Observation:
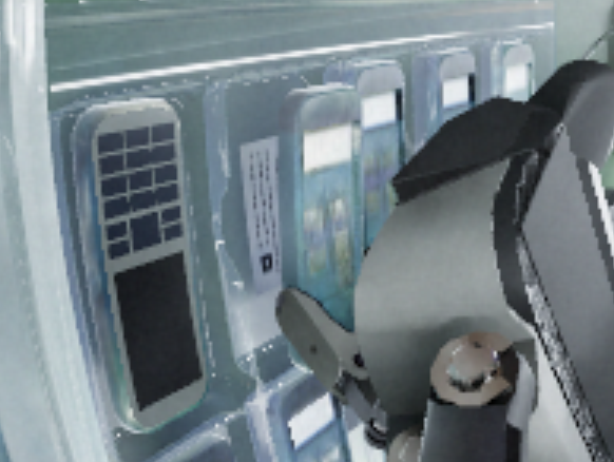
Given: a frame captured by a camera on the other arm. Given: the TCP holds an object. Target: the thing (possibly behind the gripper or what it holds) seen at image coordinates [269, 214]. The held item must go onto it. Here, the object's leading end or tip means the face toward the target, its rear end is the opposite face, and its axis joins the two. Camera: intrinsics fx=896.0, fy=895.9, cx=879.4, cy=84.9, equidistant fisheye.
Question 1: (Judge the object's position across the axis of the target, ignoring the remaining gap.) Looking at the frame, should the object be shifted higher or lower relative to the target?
Higher
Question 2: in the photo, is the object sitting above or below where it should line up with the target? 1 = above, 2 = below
2
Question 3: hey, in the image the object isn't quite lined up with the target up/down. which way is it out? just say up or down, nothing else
down
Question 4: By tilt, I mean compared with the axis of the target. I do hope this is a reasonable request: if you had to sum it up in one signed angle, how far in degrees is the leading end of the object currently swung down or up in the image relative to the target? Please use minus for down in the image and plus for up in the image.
+4.4°
